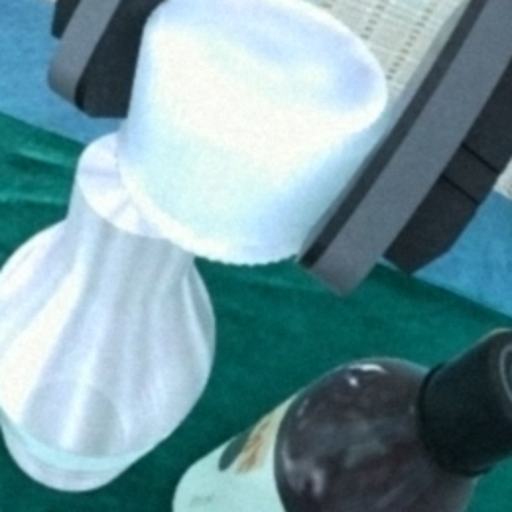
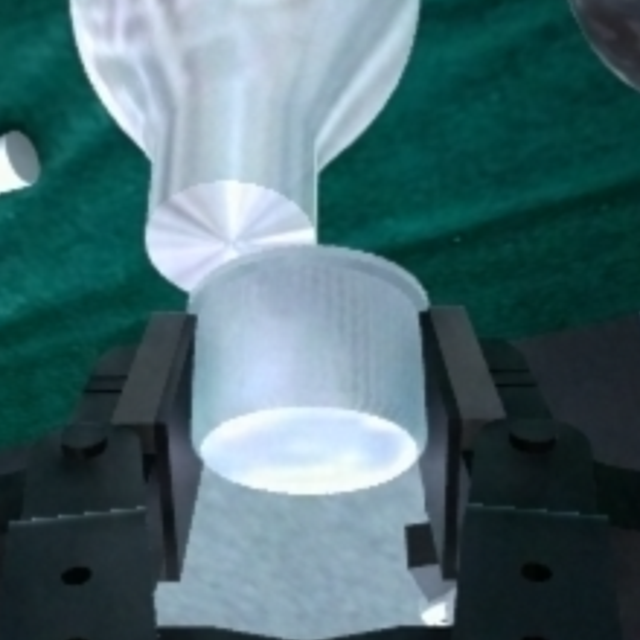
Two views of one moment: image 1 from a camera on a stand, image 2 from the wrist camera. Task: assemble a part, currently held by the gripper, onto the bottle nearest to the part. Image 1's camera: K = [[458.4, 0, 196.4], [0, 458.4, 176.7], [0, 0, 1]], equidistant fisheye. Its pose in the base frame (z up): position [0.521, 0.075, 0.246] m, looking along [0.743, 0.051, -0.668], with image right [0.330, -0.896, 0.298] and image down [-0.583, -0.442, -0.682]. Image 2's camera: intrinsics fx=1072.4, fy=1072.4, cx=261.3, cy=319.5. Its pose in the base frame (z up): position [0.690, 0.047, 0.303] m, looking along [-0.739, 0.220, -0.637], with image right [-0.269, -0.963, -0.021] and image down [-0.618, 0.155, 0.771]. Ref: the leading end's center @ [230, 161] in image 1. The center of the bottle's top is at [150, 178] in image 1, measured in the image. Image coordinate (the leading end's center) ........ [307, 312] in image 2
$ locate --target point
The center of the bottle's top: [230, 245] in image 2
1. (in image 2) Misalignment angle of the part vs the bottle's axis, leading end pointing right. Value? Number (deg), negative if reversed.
-0.4
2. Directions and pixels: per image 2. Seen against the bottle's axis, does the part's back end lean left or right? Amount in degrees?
Right, 0.4°
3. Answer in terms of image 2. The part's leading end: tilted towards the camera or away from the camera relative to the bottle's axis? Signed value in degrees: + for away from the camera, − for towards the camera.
-9.0
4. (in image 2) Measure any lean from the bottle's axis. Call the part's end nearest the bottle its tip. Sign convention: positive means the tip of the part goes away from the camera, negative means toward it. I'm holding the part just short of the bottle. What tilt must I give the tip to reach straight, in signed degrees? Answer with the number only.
9.0
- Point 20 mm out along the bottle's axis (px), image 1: [182, 87]
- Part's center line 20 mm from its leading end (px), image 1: [273, 58]
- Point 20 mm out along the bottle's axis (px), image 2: [225, 348]
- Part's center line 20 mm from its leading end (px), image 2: [308, 440]
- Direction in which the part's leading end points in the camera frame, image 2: [0.02, -0.86, 0.51]
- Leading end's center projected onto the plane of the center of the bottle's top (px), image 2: [307, 244]
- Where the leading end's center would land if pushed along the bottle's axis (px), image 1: [203, 217]
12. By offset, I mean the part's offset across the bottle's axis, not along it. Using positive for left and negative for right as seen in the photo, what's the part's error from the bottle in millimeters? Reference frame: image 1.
-11.0 mm
